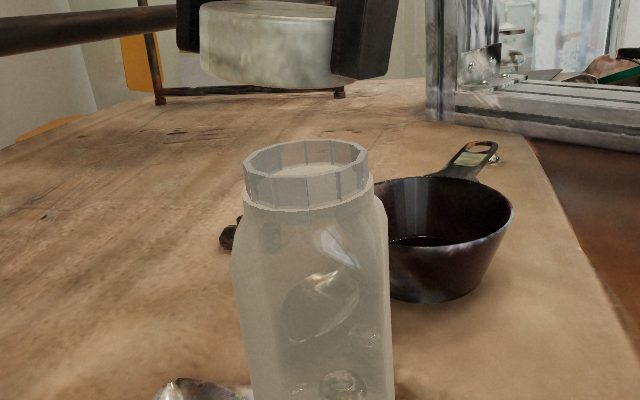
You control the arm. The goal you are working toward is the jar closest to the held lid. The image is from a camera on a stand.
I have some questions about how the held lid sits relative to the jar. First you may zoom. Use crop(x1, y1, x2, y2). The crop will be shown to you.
crop(150, 0, 420, 270)
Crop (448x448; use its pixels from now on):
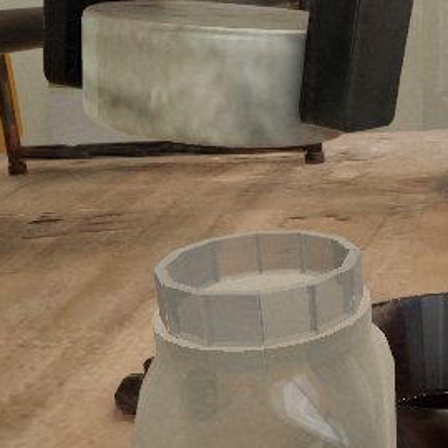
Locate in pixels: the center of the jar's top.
(256, 258)
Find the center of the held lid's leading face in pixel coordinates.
(217, 120)
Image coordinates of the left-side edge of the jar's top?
(152, 269)
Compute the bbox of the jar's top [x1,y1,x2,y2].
[154, 229, 360, 294]
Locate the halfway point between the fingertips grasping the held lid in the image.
(216, 111)
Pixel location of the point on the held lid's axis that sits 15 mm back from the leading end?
(222, 18)
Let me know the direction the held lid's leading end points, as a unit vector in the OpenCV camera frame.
[-0.08, 0.91, 0.42]
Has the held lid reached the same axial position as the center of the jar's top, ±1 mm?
no
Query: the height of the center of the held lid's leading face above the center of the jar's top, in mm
24.0 mm
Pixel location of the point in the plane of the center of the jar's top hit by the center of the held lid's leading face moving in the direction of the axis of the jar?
(234, 265)
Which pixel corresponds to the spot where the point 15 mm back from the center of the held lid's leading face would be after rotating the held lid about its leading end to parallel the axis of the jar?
(206, 18)
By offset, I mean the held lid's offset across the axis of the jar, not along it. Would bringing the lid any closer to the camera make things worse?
Yes
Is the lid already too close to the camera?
Yes
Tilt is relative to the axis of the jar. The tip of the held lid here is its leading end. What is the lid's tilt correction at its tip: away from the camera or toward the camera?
The tip needs 3° toward the camera.
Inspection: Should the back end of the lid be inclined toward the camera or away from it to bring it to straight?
The back end should be inclined 3° away from the camera.
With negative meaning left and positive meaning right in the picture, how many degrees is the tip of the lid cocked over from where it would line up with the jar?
-9°
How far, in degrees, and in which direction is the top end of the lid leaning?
9° to the right
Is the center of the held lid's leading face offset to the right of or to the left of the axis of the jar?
left
